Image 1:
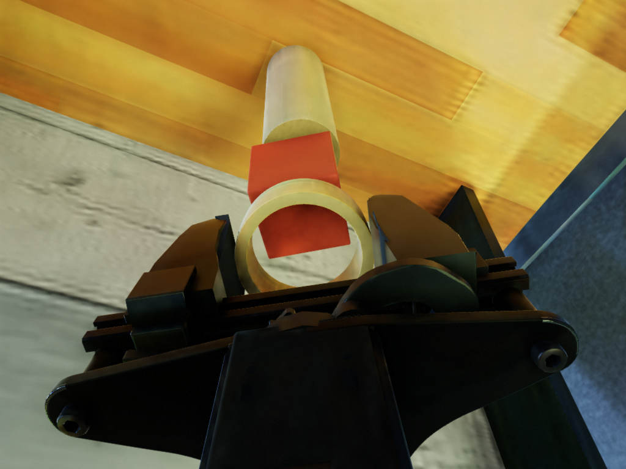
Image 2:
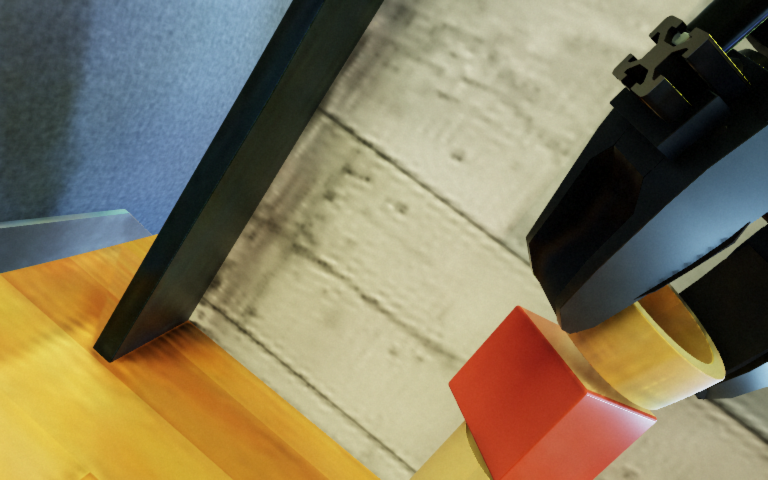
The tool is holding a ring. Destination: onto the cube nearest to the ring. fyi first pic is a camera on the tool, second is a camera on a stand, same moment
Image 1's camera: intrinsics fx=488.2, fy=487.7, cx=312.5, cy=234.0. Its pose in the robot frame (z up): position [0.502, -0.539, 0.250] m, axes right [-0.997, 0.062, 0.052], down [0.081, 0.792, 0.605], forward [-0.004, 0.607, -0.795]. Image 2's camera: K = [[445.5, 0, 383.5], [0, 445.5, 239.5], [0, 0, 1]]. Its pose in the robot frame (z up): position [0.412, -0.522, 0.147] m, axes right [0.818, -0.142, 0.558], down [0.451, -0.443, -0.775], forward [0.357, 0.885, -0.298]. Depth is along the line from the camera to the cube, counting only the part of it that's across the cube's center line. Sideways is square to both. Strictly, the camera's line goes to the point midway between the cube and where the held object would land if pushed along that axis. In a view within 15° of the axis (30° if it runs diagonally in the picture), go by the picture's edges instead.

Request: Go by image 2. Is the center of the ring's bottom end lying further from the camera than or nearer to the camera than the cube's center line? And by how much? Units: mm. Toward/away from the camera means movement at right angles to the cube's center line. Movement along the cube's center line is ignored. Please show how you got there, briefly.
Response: Image 2: leading end at (601, 328), cube at (584, 358)
Image 1: leading end at (304, 240), cube at (301, 219)
Let g be the gap along the axis, d the offset away from image 2's camera, and s the offset to the right in image 2
s ≈ -2.1 mm
In image 2 it looks 8.3 mm out along the axis: 0.97 g + 0.22 d = 8.3
In image 1 it looks 0.7 mm across the axis (right is positive): -0.74 d - 0.67 s = 0.7
Solving: g = 8.3 mm, d = 1.0 mm
Answer: 1.0 mm further
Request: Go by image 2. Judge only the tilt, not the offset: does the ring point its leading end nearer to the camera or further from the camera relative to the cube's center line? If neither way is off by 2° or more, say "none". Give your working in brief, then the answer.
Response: If it were straight, the ring would be seen about 81° from end-on
It's seen about 71° from end-on
Its tail end leans 81 - 71 = 10° nearer to the camera, so its leading end points further from the camera
Answer: further
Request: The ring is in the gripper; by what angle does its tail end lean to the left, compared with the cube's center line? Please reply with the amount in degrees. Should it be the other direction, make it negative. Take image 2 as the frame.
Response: -13
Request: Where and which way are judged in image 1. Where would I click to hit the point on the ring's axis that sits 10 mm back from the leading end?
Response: (304, 252)
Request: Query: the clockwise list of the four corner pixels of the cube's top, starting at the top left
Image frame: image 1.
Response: (245, 190), (338, 173), (351, 245), (268, 260)
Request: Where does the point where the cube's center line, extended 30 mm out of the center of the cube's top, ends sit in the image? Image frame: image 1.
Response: (304, 281)
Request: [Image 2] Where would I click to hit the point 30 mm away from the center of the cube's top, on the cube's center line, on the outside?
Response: (676, 266)
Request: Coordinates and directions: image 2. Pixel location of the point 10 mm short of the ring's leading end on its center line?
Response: (638, 306)
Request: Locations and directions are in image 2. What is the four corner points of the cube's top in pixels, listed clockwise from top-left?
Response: (516, 302), (583, 336), (660, 421), (587, 391)
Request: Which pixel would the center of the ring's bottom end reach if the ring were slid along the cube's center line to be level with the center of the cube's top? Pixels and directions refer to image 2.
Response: (578, 351)
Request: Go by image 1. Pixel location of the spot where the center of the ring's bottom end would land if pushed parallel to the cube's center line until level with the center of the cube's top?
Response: (303, 225)
